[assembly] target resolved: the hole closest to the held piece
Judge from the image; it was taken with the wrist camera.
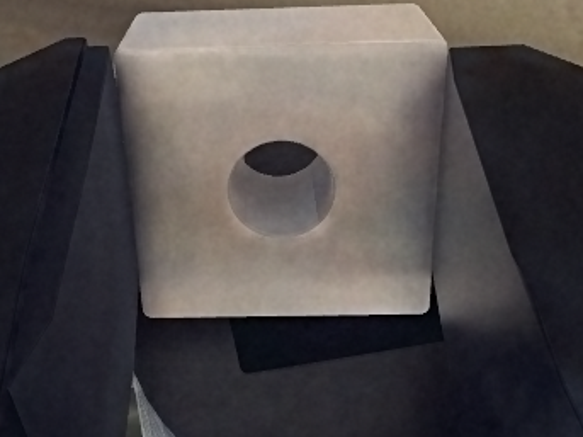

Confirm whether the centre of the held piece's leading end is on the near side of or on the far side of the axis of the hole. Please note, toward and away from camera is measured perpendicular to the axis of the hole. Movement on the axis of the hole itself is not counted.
near side
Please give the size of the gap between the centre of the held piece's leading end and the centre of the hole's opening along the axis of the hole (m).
0.004 m
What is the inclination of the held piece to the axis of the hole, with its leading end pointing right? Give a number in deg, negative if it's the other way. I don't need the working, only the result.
1.2
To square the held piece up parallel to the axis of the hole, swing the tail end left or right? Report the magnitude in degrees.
right, 1.2 deg
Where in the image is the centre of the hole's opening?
(363, 295)
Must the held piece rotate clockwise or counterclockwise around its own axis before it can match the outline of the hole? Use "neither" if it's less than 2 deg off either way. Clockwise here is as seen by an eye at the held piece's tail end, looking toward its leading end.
counterclockwise
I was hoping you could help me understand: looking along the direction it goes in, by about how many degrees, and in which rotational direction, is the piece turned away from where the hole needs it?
11.0° clockwise
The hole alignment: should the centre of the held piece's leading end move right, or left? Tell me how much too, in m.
right, 0.009 m
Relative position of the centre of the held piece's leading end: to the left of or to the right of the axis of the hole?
left
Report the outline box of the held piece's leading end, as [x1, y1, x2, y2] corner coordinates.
[142, 244, 430, 321]
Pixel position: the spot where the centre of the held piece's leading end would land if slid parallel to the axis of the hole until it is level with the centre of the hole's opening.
(283, 307)
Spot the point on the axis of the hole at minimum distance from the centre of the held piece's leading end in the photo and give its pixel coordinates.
(365, 268)
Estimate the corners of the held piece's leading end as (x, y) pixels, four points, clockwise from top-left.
(158, 249), (406, 244), (430, 317), (142, 321)
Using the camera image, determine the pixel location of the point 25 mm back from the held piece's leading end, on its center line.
(280, 64)
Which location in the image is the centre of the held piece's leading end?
(283, 280)
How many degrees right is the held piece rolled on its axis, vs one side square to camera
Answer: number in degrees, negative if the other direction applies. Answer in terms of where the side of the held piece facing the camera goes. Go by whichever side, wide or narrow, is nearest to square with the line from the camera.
1.1
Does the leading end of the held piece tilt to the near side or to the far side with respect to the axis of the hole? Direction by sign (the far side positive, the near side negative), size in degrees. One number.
-13.0
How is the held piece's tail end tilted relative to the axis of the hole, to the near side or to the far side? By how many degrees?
far side, 13.0 deg
